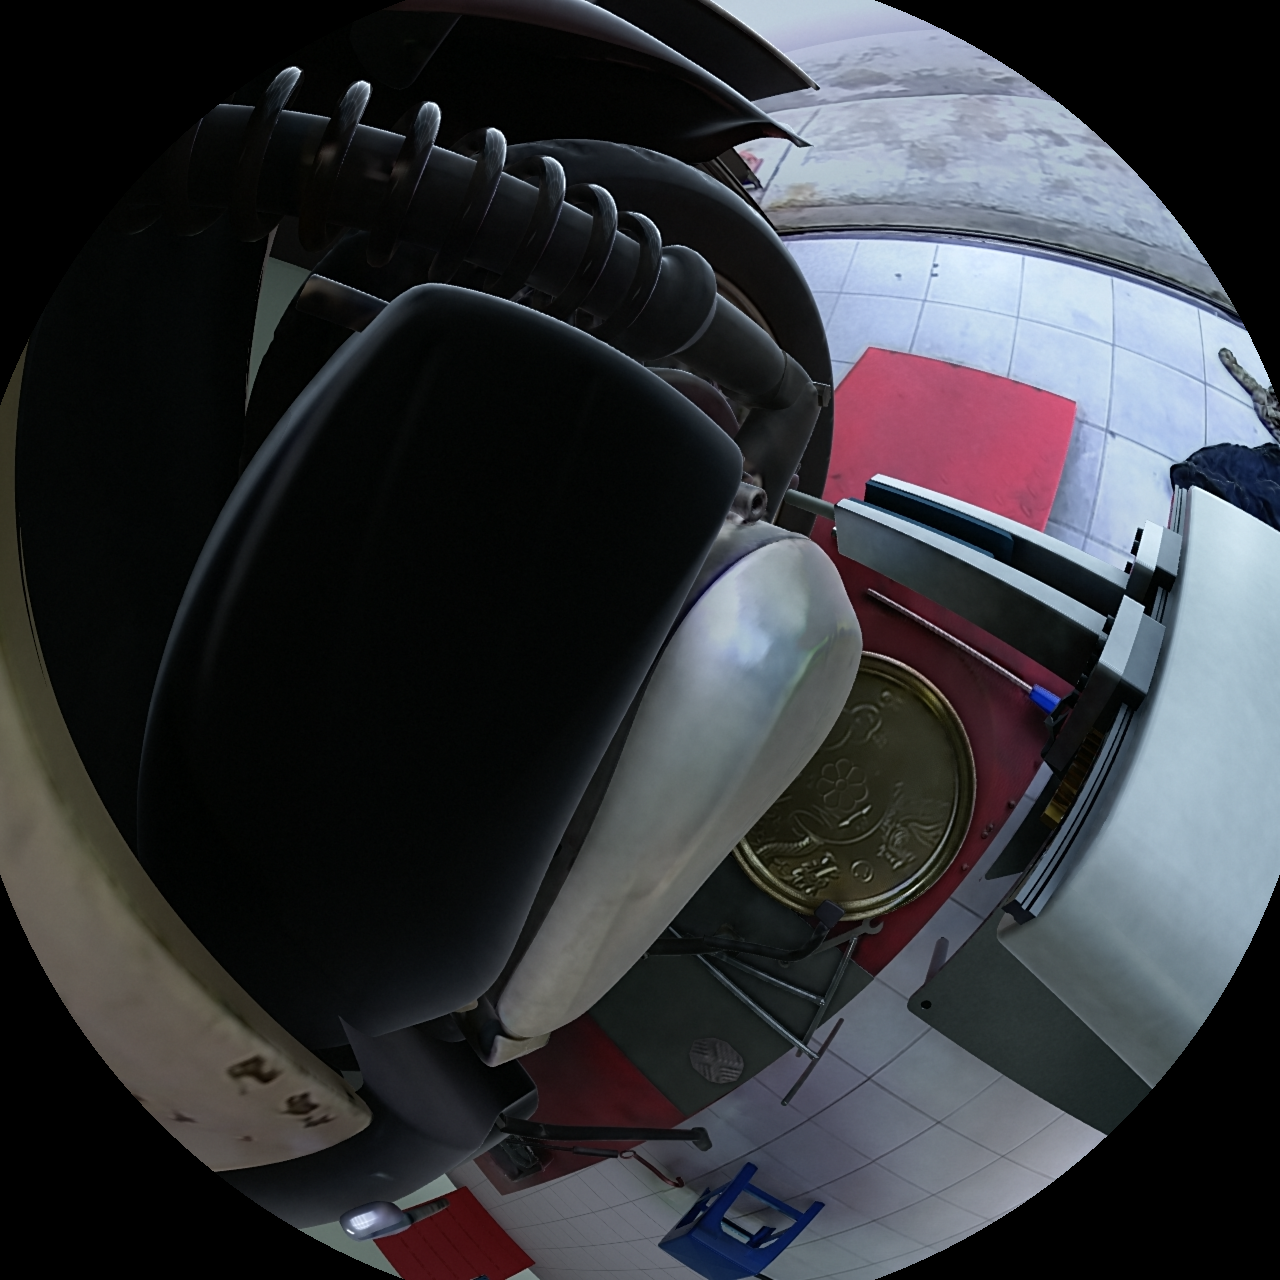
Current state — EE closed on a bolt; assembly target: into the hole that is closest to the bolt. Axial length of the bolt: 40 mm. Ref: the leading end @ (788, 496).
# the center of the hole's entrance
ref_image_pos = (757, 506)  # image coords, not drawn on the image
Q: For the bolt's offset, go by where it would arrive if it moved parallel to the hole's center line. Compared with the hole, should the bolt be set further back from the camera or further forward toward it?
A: Further forward
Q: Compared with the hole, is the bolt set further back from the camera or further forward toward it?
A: Further back
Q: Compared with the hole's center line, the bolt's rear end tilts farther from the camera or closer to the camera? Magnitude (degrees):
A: Closer, 11°
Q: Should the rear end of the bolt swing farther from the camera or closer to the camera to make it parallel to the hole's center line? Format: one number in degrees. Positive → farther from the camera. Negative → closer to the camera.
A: 11
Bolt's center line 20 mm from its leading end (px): (826, 509)
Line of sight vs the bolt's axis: 49°
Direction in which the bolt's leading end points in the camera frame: [-0.49, -0.46, 0.74]
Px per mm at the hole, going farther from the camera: 1.3
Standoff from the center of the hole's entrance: 11 mm
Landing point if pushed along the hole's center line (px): (766, 488)
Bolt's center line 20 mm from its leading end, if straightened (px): (831, 511)
